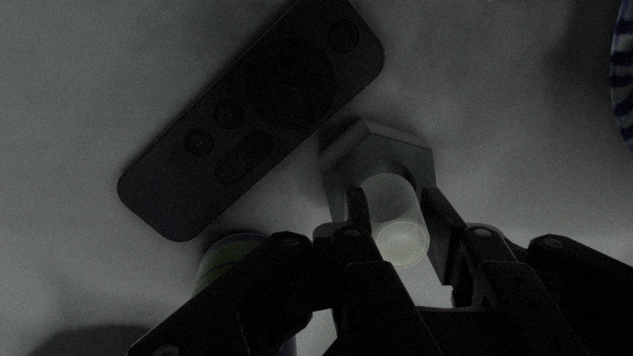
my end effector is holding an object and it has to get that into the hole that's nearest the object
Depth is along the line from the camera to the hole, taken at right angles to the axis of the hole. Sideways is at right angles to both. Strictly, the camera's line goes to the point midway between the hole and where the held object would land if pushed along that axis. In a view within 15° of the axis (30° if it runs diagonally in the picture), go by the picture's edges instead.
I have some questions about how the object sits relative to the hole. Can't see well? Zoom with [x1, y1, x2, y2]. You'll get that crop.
[310, 120, 440, 250]
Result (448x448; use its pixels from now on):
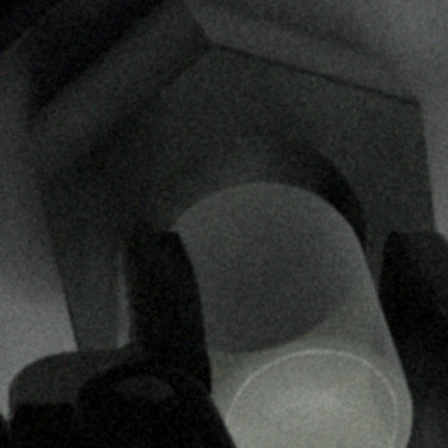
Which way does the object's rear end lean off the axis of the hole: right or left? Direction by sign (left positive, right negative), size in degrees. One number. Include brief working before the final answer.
Leading end at (257, 279)
30 mm back along its center line: (299, 403)
If it were straight, that would be at (318, 401)
The difference has a component of 17.0 px left
At about 9.38 px/mm, that's 17.0 / 9.38 = 1.8 mm
Its rear end leans asin(1.8 / 30) = 3° that way, so its leading end points right
Answer: 3
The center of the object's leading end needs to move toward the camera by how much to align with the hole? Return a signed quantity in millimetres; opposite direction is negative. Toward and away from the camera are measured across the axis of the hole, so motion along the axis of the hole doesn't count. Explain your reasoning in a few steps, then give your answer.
Leading end at (257, 279), hole at (248, 248)
Gap along the axis ≈ 4.7 mm
Pushed straight in, it lands at (249, 263)
Its miss has a component of 13.6 px away from the camera
Scale that way ≈ 6.85 px/mm
Offset = 13.6 / 6.85 = 2.0 mm
Answer: 2.0
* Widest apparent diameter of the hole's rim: 240 px
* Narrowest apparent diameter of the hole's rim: 210 px
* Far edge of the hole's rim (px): (294, 340)
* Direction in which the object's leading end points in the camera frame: [0.00, -0.39, 0.92]
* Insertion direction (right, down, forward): [-0.06, -0.39, 0.92]
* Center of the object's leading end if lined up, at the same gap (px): (256, 264)
